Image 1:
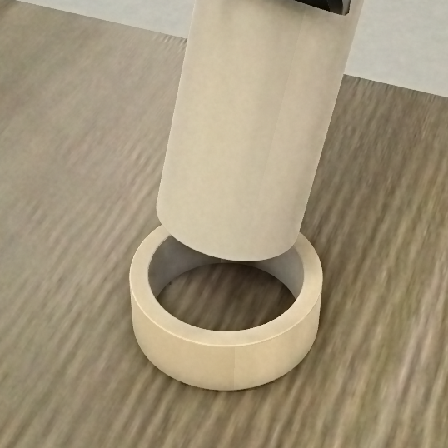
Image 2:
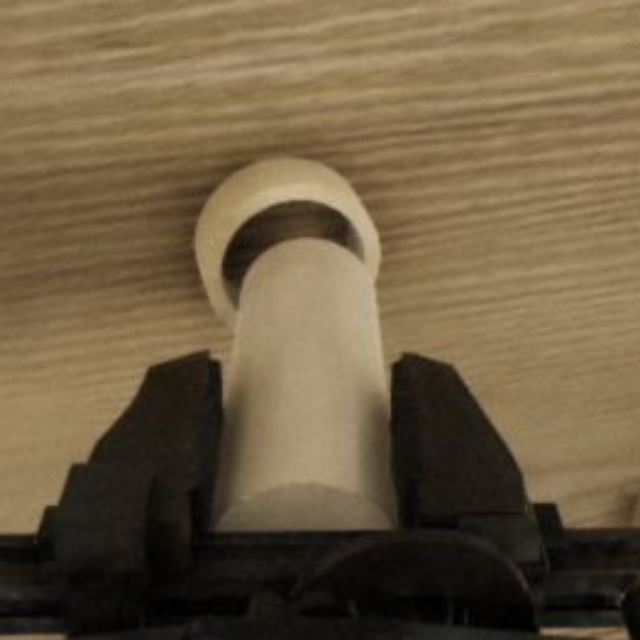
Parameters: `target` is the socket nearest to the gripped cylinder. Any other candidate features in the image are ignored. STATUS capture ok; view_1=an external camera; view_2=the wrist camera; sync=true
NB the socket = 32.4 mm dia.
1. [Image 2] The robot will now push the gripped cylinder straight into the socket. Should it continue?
Not yet. Tilt the gripped cylinder's tail end 10 degrees right and 10 degrees farther from the camera, pivoting on its leading end. Then push it straight in.
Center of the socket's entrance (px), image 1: [226, 271]
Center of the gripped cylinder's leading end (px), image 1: [227, 218]
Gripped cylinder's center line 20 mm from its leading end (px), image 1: [247, 132]
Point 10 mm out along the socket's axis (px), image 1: [226, 237]
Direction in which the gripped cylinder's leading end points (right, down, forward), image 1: [-0.22, 0.82, 0.53]
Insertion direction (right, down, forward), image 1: [-0.04, 0.73, 0.68]
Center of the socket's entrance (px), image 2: [293, 267]
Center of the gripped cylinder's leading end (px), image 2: [308, 300]
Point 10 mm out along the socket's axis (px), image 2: [303, 289]
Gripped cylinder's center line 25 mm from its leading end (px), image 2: [307, 354]
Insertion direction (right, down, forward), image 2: [-0.25, -0.56, 0.79]
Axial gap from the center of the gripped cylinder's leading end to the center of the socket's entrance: 15.2 mm
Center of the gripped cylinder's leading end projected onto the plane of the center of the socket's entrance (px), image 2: [293, 266]
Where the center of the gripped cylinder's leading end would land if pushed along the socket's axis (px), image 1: [227, 270]

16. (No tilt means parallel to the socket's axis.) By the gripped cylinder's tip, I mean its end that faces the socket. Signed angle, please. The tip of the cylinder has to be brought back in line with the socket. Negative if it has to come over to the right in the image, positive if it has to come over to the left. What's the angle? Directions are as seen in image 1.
-11°

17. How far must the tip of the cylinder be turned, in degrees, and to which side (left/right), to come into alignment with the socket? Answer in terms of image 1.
11 degrees, right
